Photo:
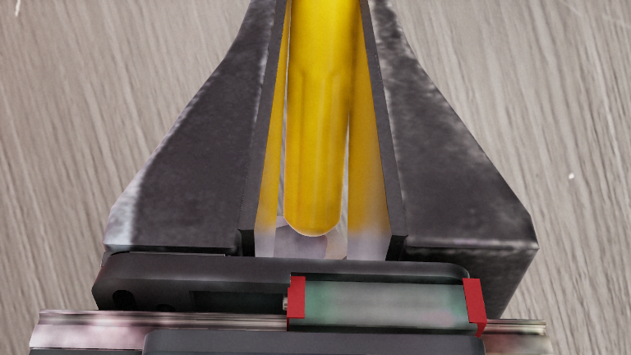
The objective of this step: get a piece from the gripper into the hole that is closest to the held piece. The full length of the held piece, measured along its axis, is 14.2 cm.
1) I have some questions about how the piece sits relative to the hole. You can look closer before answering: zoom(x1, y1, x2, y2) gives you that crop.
zoom(160, 20, 480, 340)
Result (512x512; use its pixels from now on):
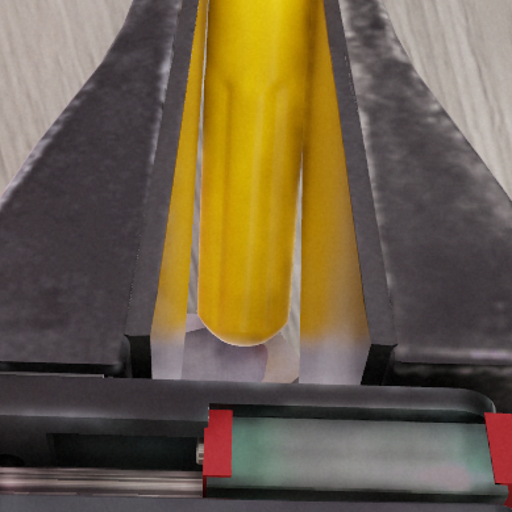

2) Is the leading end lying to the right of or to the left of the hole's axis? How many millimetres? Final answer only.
right, 6.4 mm

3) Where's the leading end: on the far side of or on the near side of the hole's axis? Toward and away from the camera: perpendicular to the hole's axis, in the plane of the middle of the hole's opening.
far side

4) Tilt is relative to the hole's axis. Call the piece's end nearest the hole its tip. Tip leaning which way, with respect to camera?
Toward the camera.

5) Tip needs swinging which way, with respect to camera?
Away from the camera.

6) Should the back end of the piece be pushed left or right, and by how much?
Left, 4.0°

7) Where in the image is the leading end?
(242, 339)

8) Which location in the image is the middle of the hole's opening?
(207, 362)

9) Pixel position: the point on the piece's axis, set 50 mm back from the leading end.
(257, 61)

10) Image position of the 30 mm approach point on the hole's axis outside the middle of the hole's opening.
(199, 209)

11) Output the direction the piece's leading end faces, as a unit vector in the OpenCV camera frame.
[-0.05, 0.90, 0.43]

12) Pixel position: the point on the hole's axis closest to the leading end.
(206, 349)

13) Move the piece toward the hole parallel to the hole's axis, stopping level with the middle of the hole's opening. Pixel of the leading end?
(243, 352)

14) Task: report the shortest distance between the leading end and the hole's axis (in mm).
6.9 mm
